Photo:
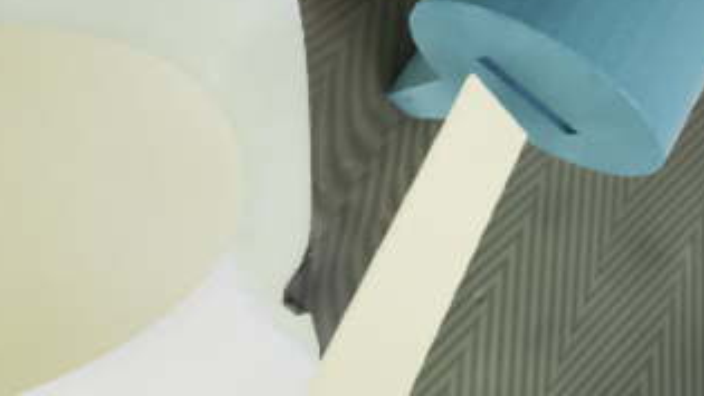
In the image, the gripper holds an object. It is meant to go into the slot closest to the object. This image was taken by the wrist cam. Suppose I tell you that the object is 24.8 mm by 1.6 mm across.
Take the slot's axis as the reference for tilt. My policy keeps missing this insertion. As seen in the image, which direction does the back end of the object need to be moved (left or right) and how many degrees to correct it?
Left, 6 degrees

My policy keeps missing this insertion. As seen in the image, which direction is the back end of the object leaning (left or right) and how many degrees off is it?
Right, 6 degrees

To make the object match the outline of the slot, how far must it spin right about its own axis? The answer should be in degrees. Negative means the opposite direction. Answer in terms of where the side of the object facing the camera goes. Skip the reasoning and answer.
-24

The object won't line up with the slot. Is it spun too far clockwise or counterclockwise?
It's spun 24° too far clockwise.

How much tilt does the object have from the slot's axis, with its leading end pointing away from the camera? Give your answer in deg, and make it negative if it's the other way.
4

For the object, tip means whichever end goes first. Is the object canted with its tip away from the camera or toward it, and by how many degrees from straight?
Tip away from the camera, 4°

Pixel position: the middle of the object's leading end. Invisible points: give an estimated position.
[500, 105]

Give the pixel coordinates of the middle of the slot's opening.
[528, 96]

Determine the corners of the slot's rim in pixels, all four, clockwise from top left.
[475, 58], [486, 56], [580, 134], [565, 134]

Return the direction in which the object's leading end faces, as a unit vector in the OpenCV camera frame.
[0.44, -0.82, 0.37]

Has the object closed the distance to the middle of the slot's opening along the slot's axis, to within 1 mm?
no

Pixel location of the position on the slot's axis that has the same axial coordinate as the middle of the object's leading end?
[516, 115]

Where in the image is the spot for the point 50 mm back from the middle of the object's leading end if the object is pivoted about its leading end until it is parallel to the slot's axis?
[373, 307]

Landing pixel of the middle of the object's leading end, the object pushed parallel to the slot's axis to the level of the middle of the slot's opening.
[512, 87]

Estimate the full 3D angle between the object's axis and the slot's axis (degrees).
7°
